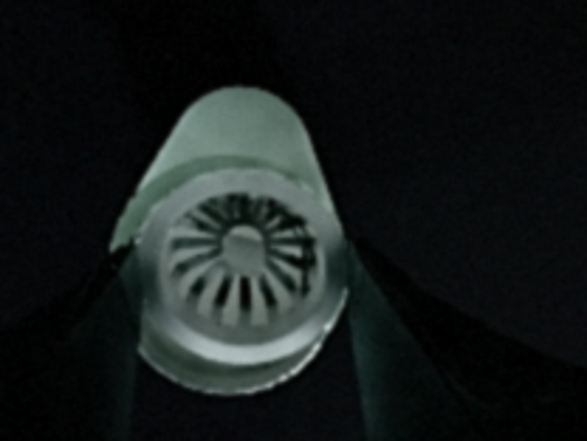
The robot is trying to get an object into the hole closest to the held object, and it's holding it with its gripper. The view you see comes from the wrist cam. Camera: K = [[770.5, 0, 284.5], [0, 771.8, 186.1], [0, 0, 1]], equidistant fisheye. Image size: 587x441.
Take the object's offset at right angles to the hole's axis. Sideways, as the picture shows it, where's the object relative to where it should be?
Too far right

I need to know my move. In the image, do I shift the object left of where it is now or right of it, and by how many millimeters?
Left of it, 3.1 mm

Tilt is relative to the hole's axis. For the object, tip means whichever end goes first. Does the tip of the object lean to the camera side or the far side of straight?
It leans to the camera side, by 4°.

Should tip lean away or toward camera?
away

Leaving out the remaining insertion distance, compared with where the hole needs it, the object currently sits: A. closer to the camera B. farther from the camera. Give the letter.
A

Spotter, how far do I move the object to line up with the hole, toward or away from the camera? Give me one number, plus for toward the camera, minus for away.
-15.7 mm

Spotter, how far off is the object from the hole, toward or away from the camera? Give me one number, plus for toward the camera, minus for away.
+15.7 mm
